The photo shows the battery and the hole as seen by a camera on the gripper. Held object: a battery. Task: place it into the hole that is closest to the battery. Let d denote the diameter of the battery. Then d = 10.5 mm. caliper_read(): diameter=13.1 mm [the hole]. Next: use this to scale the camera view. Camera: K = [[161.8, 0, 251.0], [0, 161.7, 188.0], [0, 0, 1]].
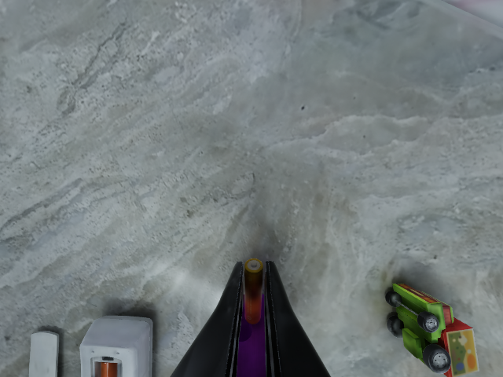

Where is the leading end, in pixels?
[252, 316]
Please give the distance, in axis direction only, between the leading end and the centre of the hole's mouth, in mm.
2.3 mm
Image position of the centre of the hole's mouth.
[241, 329]
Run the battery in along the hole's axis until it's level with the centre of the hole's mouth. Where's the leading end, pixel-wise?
[252, 318]
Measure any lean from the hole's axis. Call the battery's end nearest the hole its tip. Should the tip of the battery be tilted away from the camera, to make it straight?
No
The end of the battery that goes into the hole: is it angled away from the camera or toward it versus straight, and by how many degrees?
Away from the camera, 7°
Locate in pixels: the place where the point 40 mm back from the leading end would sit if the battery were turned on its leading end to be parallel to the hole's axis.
[254, 262]
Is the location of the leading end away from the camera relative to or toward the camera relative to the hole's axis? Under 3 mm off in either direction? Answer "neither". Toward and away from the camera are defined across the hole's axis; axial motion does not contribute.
Away
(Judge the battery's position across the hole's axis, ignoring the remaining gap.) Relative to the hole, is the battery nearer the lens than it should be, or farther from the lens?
Farther
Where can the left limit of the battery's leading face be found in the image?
[244, 316]
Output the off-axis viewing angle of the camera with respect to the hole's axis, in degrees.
35 degrees
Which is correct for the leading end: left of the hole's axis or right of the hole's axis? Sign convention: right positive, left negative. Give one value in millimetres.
6.8
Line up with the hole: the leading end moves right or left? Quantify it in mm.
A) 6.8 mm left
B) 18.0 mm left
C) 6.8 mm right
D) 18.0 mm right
A
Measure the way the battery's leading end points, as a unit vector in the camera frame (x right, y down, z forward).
[-0.01, 0.94, 0.35]
